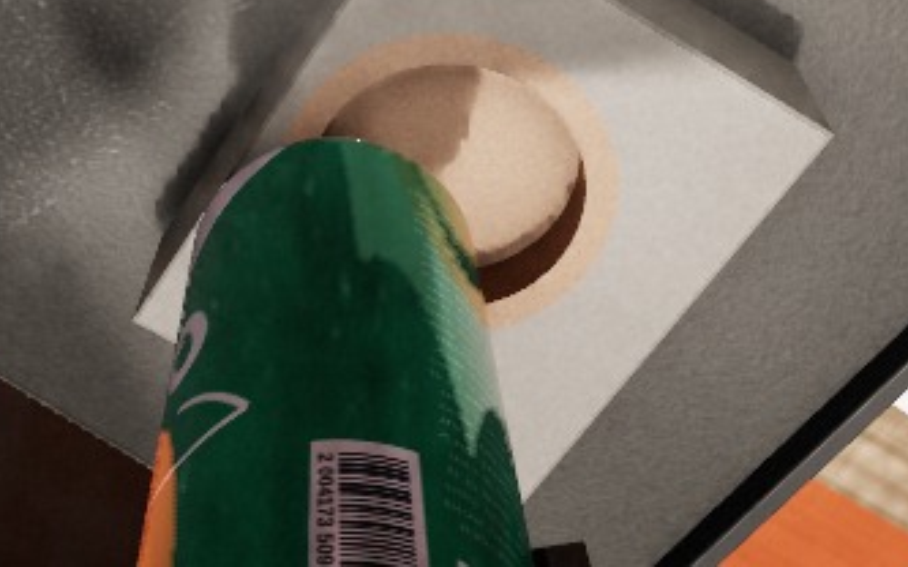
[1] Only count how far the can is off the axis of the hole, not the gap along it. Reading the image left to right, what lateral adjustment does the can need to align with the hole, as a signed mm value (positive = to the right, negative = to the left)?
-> +22 mm

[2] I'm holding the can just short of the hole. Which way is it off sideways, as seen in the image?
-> Left.

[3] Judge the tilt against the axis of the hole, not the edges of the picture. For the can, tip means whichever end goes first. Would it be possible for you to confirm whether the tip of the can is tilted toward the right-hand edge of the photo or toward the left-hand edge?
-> It is tilted toward the left-hand edge.

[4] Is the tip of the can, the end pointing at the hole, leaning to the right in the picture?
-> No

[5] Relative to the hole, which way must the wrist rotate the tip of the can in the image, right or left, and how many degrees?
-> Right, 4 degrees

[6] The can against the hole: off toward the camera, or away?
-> away

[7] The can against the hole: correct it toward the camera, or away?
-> toward the camera
